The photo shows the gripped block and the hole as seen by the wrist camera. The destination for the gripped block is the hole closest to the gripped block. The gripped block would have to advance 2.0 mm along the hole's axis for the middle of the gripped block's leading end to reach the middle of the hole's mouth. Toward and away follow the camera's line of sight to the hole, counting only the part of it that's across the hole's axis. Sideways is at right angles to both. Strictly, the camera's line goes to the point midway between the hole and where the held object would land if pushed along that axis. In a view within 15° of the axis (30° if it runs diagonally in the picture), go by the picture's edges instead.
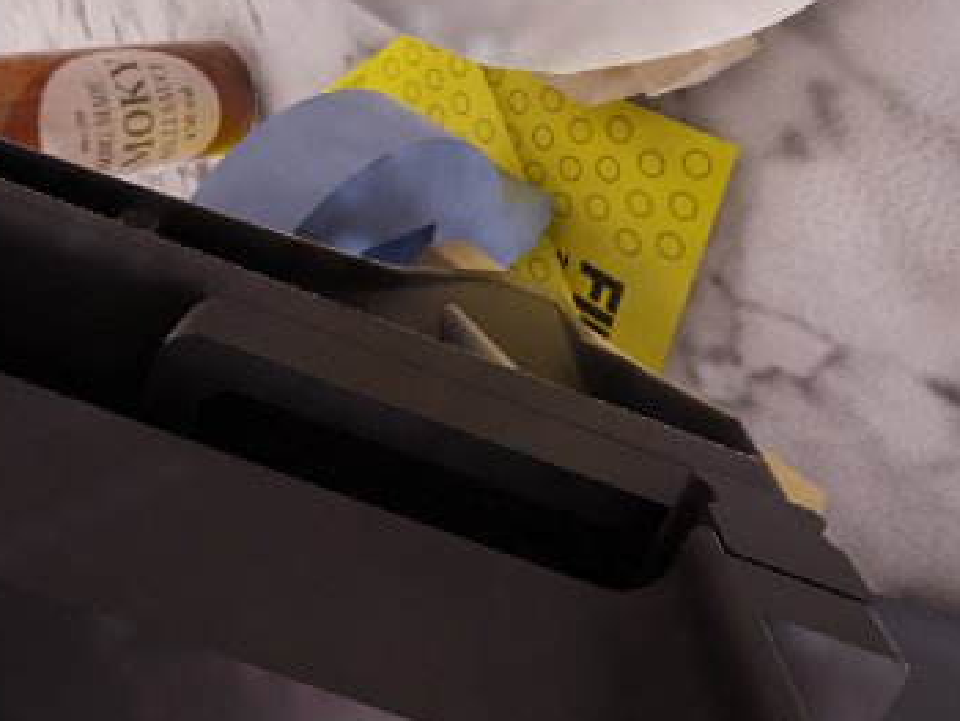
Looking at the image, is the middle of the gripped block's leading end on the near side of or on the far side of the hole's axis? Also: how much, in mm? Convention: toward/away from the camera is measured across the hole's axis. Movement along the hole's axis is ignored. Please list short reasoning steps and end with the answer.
Leading end at x=420, y=293, hole at x=388, y=299
Gap along the axis ≈ 2.0 mm
Pushed straight in, it lands at x=413, y=288
Its miss has a component of 13.4 px to the far side
Scale that way ≈ 2.45 px/mm
Offset = 13.4 / 2.45 = 5.5 mm
Answer: far side, 5.5 mm

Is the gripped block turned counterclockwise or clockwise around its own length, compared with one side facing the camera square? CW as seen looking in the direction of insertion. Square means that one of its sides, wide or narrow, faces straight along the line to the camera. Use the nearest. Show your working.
Across its leading end, its midline runs from x=396, y=345 to x=445, y=240
Square to the camera, that would run from x=382, y=344 to x=457, y=244
So it's rolled about 26° counterclockwise
Answer: counterclockwise

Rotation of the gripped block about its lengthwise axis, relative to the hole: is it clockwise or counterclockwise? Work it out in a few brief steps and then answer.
Across its leading end, its midline runs from x=396, y=345 to x=445, y=240
Matched to the hole, that would run from x=408, y=339 to x=433, y=244
So it's rolled about 19° clockwise
Answer: clockwise
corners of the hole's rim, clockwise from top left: x=360, y=252, x=437, y=221, x=410, y=338, x=338, y=378
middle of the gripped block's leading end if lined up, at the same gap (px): x=394, y=305
